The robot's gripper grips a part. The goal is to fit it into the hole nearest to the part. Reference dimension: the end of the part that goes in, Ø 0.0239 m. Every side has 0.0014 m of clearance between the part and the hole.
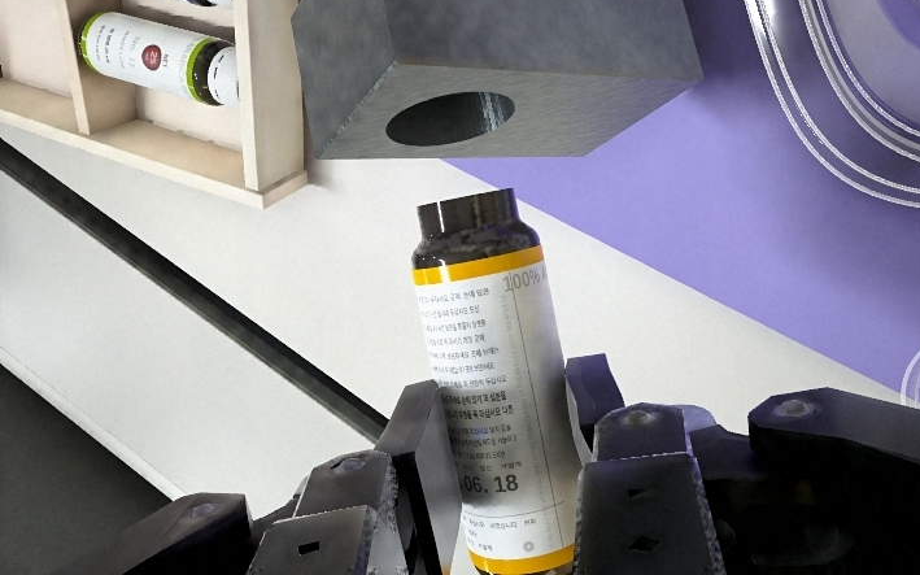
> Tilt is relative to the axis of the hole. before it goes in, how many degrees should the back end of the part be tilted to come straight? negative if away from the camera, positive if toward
+14.8°

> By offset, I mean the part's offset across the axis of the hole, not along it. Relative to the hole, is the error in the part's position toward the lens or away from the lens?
Toward the lens

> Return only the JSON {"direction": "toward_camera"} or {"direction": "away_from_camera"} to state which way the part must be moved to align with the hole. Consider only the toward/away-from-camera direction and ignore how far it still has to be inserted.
{"direction": "away_from_camera"}
